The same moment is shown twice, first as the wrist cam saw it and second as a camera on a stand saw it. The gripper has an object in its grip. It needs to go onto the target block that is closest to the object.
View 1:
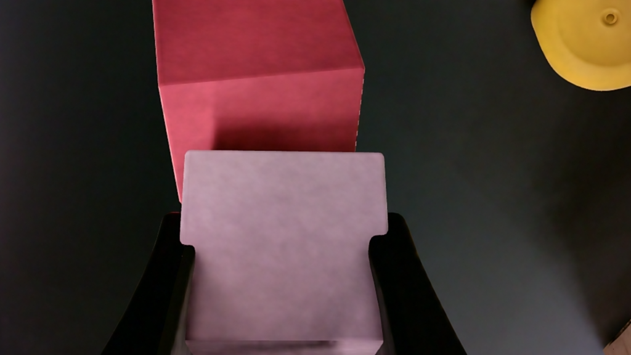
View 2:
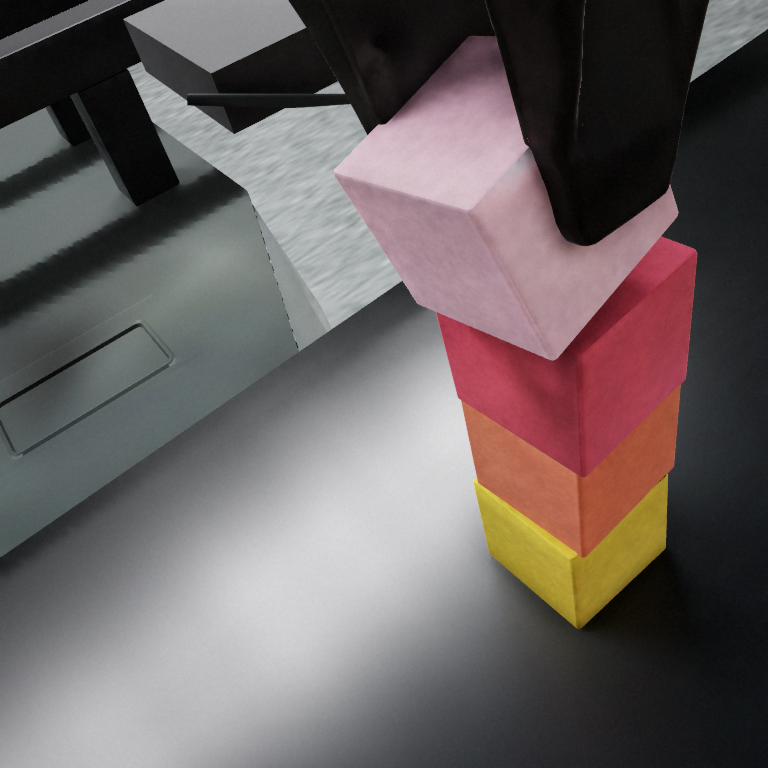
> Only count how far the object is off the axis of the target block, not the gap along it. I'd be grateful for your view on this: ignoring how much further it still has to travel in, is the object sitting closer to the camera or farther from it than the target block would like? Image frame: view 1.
farther
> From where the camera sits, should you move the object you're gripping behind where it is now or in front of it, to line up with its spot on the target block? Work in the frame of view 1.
In front
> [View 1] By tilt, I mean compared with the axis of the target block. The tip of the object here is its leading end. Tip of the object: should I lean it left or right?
Left.
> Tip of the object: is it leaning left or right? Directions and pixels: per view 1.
Right.
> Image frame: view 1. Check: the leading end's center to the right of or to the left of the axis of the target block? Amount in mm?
Right, 1.6 mm
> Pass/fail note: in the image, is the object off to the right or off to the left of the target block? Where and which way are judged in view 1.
Off to the right
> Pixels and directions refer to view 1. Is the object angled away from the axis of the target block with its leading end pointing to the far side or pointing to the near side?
Near side
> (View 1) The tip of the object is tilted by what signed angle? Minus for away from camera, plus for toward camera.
+13°
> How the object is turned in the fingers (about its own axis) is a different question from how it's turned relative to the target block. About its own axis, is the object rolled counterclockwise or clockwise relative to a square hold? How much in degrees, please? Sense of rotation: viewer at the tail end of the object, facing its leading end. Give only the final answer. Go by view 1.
Clockwise, 1°
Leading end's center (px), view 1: (282, 188)
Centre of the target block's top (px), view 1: (266, 142)
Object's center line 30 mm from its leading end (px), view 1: (282, 342)
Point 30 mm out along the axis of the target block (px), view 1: (290, 276)
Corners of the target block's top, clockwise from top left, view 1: (156, 86), (368, 65), (352, 186), (179, 207)
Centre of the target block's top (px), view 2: (558, 265)
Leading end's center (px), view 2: (540, 263)
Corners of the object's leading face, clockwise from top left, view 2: (530, 180), (682, 213), (554, 365), (416, 305)
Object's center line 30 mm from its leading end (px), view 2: (474, 129)
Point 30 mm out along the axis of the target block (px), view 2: (547, 120)
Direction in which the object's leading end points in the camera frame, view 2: [0.47, 0.59, 0.66]
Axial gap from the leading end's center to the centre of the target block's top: 6.3 mm
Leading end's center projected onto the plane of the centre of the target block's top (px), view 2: (543, 290)
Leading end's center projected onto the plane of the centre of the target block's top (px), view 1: (278, 164)
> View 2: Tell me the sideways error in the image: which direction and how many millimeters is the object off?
Left, 3.2 mm
